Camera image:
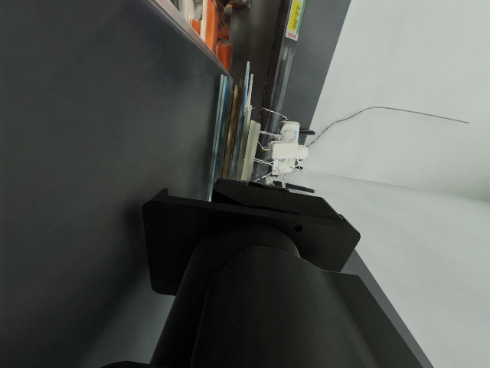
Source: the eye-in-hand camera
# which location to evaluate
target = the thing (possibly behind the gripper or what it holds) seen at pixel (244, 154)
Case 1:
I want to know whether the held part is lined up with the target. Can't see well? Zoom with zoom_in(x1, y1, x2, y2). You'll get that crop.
zoom_in(110, 60, 340, 290)
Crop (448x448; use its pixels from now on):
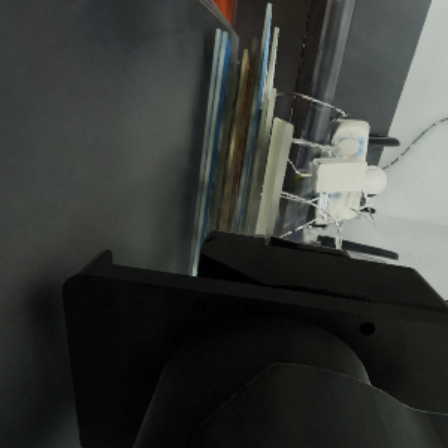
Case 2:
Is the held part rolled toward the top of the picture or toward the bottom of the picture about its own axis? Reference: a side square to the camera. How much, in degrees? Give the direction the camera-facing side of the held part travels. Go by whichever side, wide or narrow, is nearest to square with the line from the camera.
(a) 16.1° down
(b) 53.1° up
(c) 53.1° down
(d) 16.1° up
a
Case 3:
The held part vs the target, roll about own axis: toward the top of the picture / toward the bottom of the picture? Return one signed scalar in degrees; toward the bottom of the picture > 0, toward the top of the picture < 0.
17.3
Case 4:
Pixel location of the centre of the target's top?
[262, 184]
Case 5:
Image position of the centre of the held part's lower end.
[263, 204]
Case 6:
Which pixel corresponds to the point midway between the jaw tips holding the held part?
[264, 246]
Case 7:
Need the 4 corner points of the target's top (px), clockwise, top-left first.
[278, 88], [252, 256], [253, 236], [267, 142]
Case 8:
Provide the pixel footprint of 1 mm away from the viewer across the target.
0.0
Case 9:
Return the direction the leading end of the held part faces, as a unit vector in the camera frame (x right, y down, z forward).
[-0.99, -0.15, -0.05]
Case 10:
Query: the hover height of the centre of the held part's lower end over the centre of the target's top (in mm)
4
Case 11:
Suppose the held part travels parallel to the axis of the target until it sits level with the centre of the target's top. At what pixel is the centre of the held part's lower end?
[259, 204]
